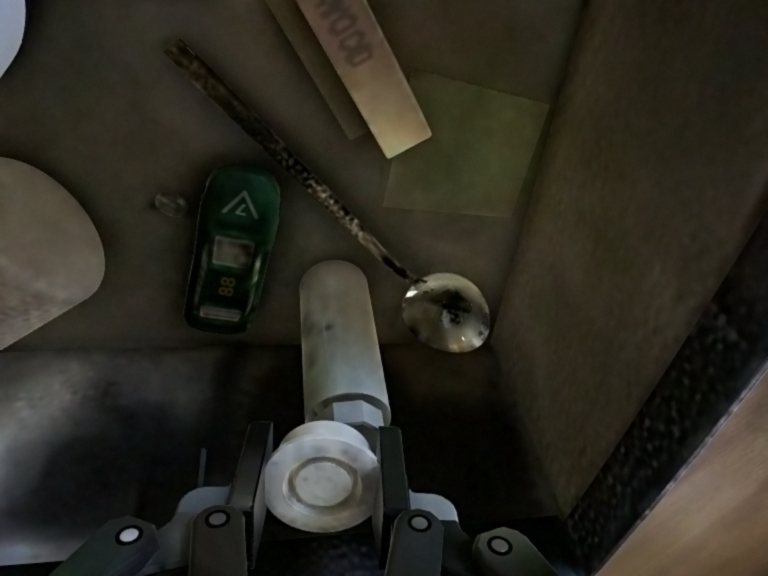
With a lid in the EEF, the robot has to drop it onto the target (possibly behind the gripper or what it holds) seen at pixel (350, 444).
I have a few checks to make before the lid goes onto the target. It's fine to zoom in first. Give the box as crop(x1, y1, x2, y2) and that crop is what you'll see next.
crop(190, 320, 420, 550)
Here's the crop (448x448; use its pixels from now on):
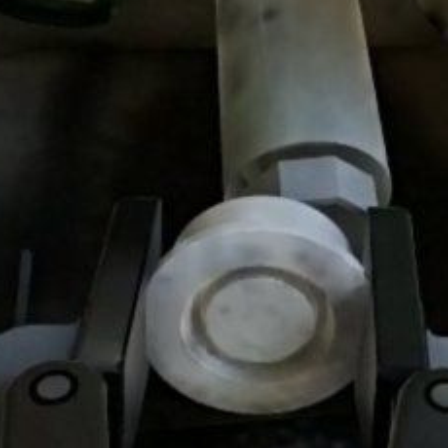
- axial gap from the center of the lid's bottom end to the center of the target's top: 6.0 mm
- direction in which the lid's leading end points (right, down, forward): [-0.04, -0.43, 0.90]
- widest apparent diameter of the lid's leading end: 184 px
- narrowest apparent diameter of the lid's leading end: 144 px
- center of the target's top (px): x=313, y=243
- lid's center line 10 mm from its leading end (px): x=259, y=315

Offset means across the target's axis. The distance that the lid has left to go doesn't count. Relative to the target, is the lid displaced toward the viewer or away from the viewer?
Toward the viewer

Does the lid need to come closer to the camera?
No.
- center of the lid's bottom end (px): x=262, y=269

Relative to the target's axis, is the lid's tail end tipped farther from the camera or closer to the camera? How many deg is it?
14° closer

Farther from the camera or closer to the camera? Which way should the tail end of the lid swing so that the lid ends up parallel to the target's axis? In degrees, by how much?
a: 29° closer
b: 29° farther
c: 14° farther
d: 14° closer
c
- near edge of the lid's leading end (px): x=256, y=194
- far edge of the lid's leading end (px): x=267, y=339
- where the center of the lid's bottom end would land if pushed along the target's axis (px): x=260, y=237
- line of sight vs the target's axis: 53°

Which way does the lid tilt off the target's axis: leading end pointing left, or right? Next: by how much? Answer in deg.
5° right
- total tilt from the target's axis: 14°
